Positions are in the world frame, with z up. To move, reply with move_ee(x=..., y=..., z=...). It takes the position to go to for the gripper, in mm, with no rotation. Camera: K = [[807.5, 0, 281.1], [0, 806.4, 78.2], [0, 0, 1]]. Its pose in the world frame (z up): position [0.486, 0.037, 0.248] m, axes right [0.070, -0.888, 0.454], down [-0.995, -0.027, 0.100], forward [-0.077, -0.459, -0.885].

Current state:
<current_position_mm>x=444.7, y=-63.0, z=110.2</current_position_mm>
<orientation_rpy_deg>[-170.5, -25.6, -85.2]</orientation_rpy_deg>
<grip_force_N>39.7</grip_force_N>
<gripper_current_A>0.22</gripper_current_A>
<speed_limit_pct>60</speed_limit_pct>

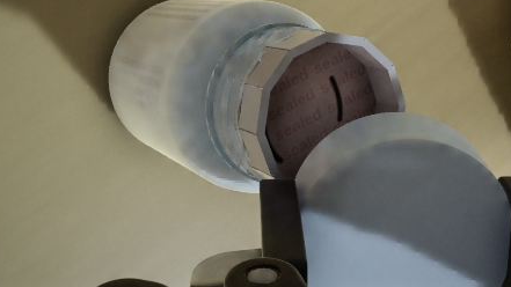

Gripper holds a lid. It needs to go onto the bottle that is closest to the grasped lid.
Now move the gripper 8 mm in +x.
move_ee(x=452.7, y=-63.0, z=110.2)
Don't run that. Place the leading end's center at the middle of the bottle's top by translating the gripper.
move_ee(x=462.8, y=-54.0, z=99.0)
